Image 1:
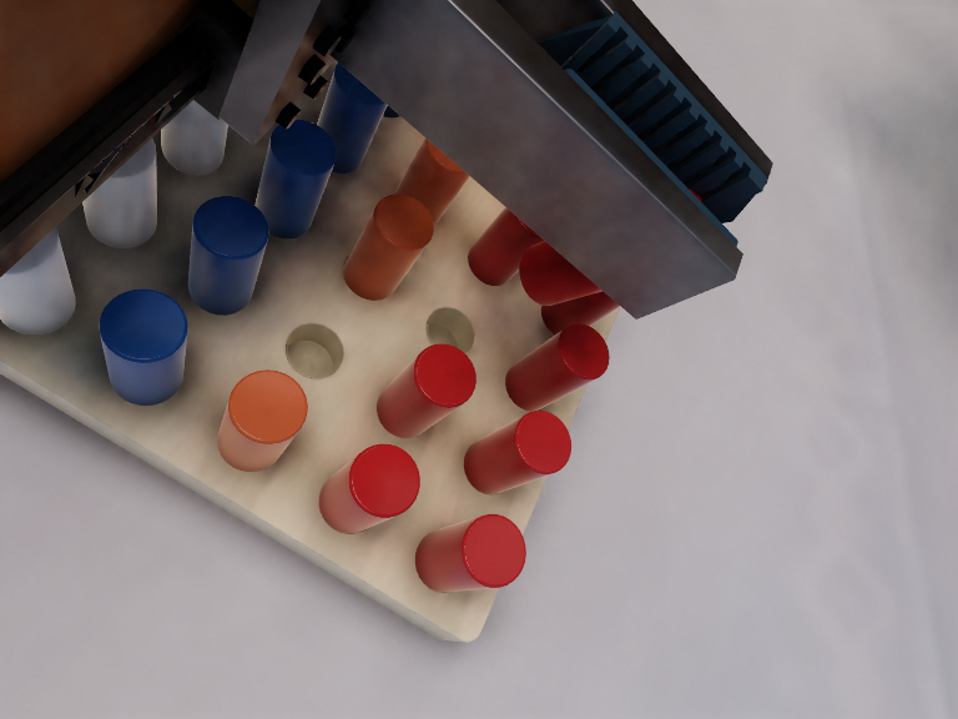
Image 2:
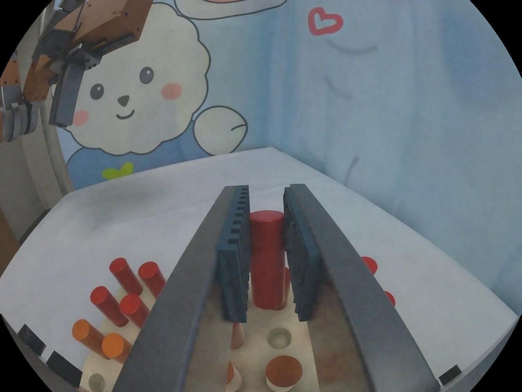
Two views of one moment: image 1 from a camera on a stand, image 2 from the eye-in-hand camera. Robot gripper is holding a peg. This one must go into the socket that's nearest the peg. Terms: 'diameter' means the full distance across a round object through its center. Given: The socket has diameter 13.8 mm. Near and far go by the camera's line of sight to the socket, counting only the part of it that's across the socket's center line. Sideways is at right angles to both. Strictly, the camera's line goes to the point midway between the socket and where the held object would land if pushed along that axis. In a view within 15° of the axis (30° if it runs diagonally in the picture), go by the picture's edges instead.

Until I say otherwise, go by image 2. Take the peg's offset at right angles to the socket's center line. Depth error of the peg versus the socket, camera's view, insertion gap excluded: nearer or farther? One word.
farther

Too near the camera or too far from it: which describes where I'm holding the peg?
Too far from it.

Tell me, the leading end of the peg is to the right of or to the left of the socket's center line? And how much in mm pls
left, 6.0 mm

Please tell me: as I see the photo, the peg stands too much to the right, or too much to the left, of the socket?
Too much to the left

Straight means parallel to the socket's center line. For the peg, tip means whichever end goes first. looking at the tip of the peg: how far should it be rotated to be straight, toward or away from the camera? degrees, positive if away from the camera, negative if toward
+18°

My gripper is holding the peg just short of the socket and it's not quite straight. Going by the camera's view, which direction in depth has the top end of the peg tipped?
Away from the camera

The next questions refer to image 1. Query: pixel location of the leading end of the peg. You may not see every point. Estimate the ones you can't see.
(540, 275)

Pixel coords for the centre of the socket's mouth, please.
(451, 331)

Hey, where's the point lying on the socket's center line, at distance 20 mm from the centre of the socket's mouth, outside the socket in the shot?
(481, 301)

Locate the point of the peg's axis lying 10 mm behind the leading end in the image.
(572, 265)

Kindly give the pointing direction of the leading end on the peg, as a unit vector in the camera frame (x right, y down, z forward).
[-0.64, 0.14, 0.76]

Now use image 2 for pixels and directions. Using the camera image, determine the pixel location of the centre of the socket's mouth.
(279, 337)

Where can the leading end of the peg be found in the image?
(268, 299)

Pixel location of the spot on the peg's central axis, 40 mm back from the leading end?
(266, 215)

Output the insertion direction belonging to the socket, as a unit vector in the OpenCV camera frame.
[0.04, 0.88, 0.48]

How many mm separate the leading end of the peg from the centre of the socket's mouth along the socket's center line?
34.4 mm

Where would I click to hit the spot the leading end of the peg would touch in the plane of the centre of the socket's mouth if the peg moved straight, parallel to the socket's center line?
(268, 328)

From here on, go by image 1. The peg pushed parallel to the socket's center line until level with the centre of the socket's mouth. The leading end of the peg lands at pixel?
(479, 330)

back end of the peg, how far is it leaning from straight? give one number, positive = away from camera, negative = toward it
+4°

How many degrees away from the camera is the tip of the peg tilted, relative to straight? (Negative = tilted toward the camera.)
-4°
